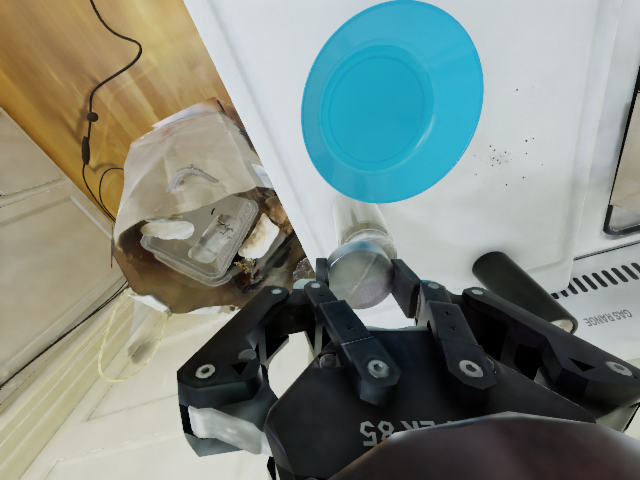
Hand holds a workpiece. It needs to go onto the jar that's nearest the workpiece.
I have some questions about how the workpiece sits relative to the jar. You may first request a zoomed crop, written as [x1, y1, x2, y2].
[280, 190, 410, 320]
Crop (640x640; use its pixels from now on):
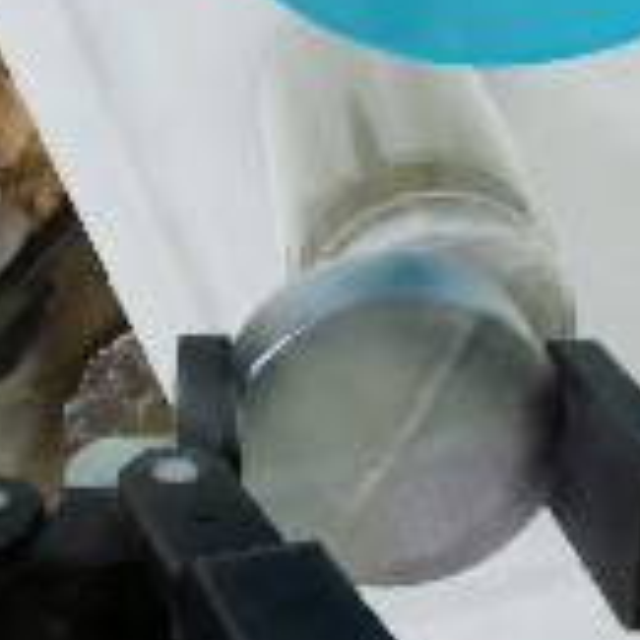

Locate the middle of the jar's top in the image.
(443, 344)

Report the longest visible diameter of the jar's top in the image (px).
272

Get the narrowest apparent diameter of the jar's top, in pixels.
215

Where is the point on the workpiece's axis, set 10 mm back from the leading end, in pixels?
(391, 434)

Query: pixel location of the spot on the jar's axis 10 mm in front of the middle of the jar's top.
(456, 387)

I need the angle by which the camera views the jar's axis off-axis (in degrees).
37

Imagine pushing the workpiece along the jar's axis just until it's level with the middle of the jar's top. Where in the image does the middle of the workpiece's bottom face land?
(371, 362)

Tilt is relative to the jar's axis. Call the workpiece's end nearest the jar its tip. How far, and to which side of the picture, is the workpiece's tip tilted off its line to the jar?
3° to the left

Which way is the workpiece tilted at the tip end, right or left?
Left

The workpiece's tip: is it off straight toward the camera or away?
Away, by 8°.
